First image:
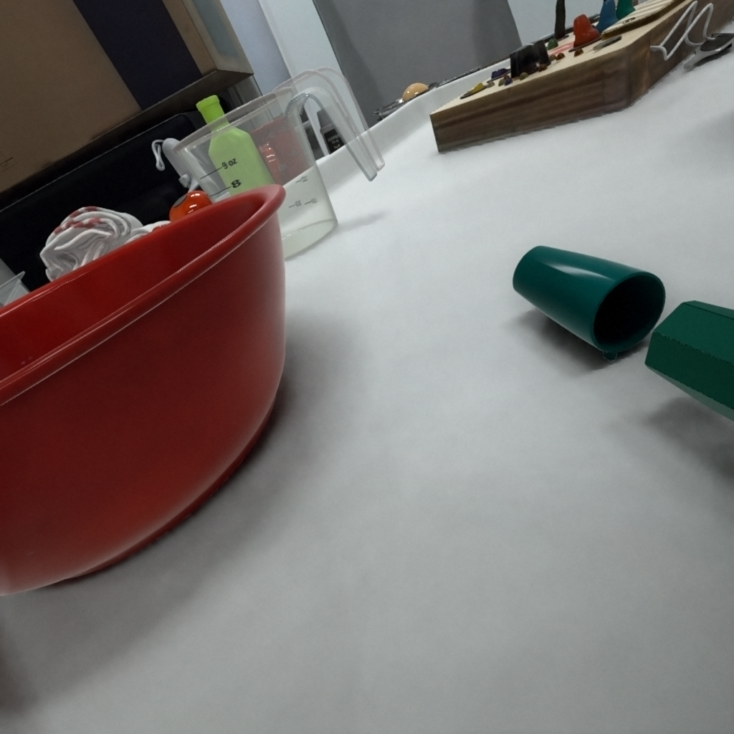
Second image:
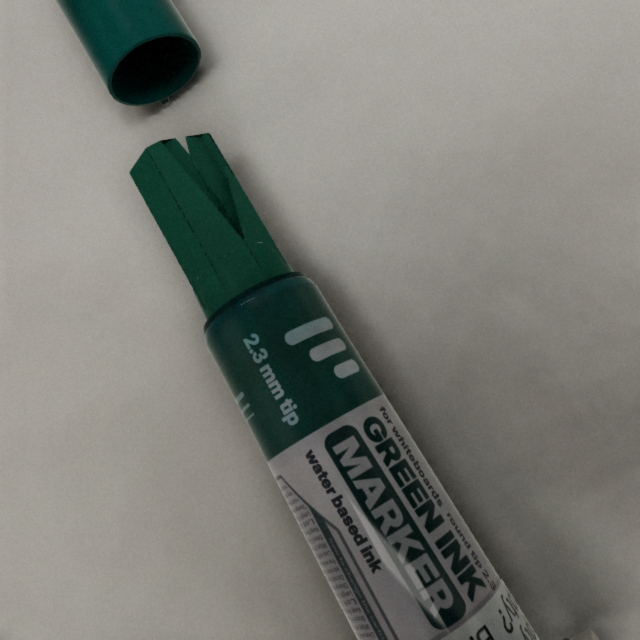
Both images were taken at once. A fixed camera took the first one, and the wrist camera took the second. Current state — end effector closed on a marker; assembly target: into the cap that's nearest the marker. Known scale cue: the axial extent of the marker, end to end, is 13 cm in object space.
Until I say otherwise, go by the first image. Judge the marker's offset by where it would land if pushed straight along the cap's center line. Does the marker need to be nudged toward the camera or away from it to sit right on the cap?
Away from it

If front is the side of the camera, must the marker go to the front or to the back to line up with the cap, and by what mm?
To the back, 6 mm.

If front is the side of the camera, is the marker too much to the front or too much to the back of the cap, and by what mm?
Too much to the front, 6 mm.

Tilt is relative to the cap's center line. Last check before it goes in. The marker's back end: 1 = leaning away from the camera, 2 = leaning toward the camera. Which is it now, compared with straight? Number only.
2

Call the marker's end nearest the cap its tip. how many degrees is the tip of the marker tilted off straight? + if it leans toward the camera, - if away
-2°

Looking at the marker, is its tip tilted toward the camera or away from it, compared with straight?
away

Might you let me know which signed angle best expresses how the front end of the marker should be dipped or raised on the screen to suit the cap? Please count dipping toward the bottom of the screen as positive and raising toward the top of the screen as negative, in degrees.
-2°

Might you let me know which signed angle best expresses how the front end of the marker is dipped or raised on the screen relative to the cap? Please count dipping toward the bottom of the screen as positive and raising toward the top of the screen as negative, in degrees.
+2°
